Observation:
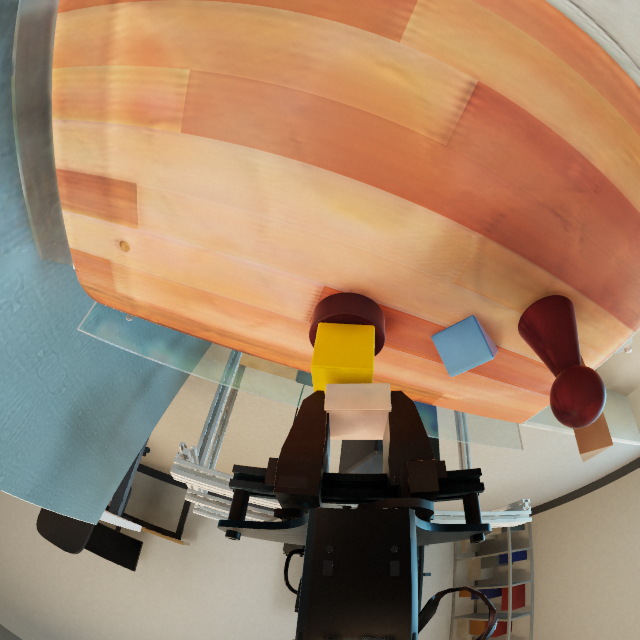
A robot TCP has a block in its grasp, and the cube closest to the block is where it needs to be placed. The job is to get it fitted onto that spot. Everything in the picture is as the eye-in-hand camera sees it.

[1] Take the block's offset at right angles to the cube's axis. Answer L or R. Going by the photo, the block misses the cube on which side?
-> R

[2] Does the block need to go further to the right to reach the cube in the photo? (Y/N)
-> N

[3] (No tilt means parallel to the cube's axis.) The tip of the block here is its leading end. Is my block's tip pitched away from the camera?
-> Yes.

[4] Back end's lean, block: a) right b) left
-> a

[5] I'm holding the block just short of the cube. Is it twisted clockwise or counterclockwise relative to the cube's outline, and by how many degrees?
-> Counterclockwise, 3 degrees.

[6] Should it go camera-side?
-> Yes.
